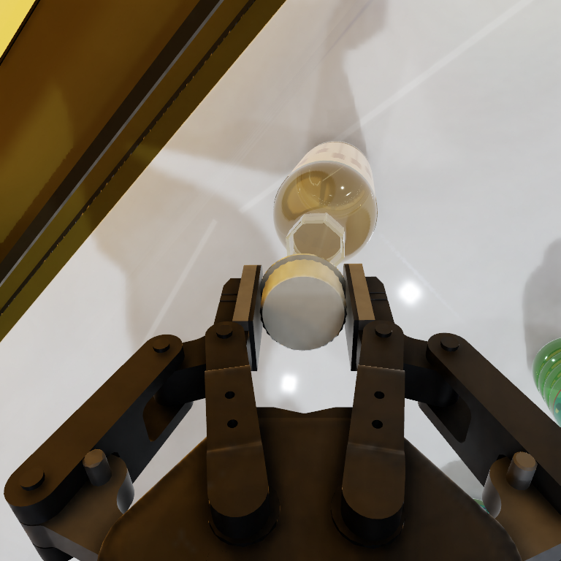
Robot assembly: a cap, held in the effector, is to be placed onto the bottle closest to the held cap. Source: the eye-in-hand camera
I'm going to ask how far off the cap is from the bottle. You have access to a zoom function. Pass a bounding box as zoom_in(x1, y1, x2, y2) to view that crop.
zoom_in(250, 210, 420, 380)
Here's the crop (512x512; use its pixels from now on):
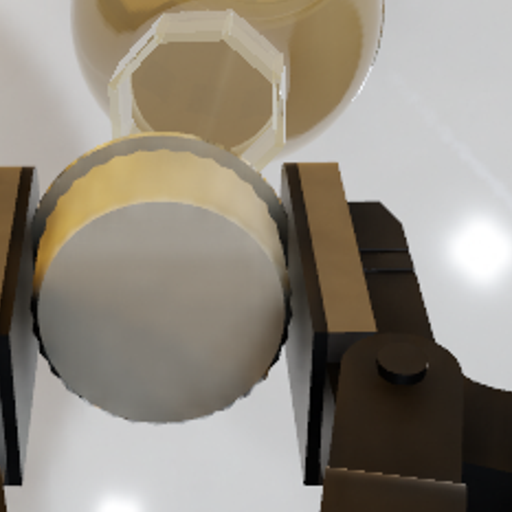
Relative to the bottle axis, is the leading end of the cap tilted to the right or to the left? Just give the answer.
left
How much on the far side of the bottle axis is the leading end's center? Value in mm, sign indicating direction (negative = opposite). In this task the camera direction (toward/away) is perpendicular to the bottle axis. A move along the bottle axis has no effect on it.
8.4
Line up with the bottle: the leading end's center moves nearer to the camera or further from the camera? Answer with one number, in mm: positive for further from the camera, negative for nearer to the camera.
-8.4
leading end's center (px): (159, 257)
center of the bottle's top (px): (195, 116)
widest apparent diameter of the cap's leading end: 266 px
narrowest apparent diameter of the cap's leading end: 242 px
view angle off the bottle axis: 18.3°
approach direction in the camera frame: [0.15, -0.37, 0.92]
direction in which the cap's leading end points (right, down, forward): [0.04, -0.38, 0.92]
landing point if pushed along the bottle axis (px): (184, 170)
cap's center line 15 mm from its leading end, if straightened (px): (145, 309)
